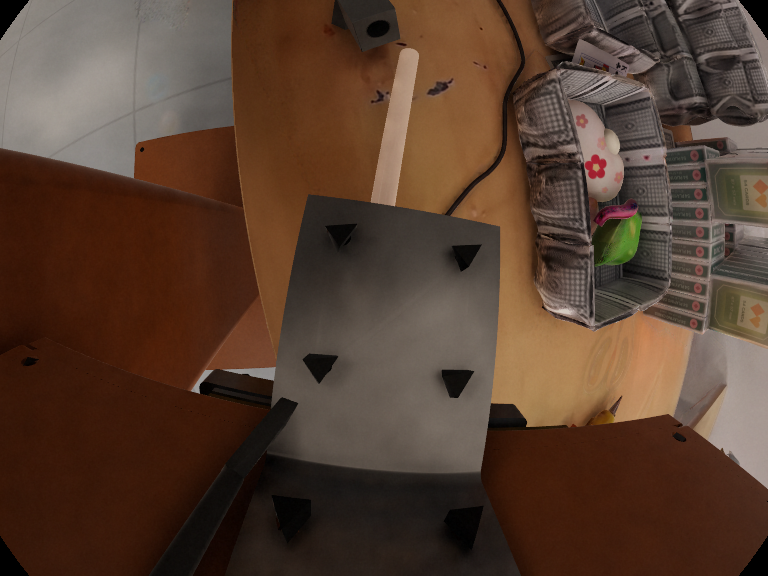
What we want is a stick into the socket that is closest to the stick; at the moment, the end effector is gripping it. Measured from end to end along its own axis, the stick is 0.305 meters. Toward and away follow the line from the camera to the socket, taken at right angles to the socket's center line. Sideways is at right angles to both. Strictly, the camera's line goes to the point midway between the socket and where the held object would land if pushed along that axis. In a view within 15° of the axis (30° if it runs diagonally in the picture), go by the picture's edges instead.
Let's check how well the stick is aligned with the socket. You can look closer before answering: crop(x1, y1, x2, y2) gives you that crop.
crop(330, 0, 450, 120)
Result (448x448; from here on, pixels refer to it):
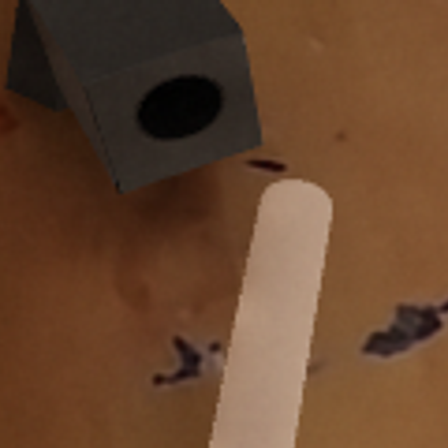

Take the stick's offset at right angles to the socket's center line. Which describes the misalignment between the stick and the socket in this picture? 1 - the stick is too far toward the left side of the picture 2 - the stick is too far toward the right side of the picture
2

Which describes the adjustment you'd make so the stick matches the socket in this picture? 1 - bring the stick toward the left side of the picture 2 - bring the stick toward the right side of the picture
1
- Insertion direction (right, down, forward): [-0.35, -0.93, 0.08]
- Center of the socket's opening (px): (180, 108)

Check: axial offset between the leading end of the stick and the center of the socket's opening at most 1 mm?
No
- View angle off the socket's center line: 41.9°
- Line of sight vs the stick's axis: 43.3°
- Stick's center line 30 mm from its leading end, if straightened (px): (379, 335)
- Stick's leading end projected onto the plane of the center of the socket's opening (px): (226, 99)

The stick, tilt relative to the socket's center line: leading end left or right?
Right

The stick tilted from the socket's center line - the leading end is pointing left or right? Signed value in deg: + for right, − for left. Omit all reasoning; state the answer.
+25.5
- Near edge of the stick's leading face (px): (285, 179)
